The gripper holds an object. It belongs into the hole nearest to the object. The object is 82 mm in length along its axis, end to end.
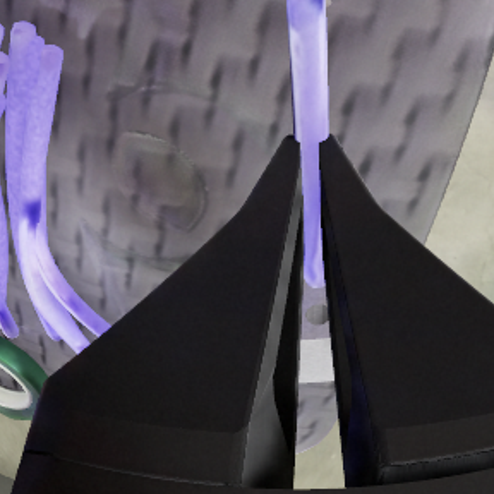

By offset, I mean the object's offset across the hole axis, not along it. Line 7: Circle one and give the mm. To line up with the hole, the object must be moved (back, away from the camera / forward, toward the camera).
Back, away from the camera, 6.5 mm
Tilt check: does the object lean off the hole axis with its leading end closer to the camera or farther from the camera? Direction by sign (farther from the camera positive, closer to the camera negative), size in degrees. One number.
-4
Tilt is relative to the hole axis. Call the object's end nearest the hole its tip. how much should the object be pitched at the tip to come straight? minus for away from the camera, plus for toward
-4°
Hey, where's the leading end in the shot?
[317, 281]
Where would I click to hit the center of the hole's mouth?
[318, 314]
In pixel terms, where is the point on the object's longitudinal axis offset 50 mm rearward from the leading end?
[311, 131]
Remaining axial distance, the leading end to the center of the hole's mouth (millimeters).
30.2 mm
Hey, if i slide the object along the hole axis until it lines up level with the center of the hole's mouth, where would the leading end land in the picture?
[318, 332]
